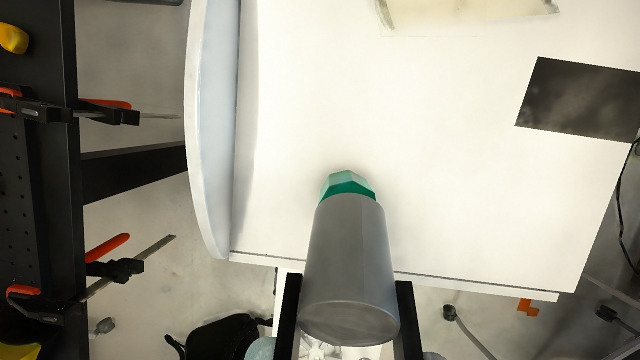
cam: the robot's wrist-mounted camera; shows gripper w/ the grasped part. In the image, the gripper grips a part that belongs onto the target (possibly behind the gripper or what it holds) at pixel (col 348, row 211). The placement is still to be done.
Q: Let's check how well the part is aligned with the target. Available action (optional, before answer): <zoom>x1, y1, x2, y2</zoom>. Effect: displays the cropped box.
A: <zoom>240, 110, 490, 360</zoom>
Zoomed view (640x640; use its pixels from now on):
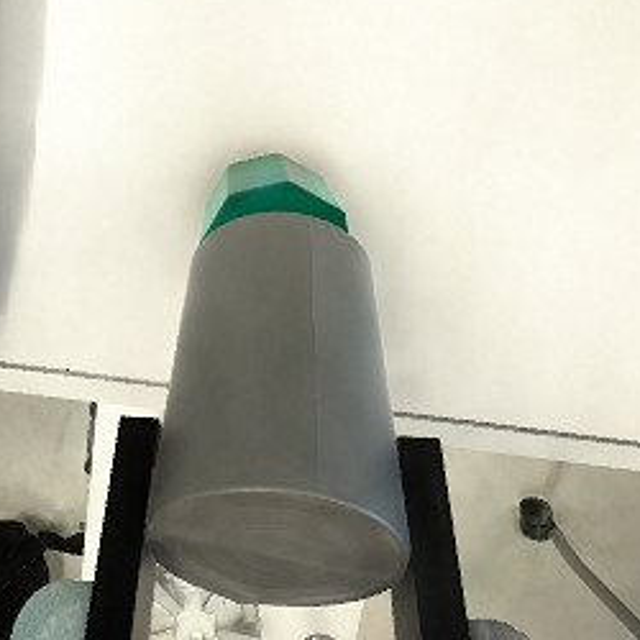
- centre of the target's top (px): [277, 259]
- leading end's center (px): [280, 277]
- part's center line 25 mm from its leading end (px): [278, 366]
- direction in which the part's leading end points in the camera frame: [0.11, -0.62, 0.78]
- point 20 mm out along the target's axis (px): [283, 289]
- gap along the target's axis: 13 mm
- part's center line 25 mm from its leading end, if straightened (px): [289, 323]
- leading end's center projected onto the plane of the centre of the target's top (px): [276, 258]

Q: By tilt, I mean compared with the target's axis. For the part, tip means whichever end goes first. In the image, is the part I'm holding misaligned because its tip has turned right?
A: Yes

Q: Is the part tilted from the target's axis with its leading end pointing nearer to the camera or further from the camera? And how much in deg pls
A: nearer, 24.2°

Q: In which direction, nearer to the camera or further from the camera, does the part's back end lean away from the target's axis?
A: further

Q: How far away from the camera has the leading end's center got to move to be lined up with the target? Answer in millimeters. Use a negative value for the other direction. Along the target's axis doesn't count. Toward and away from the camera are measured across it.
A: 0

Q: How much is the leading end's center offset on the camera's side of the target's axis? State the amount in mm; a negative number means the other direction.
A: 0
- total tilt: 25.7°
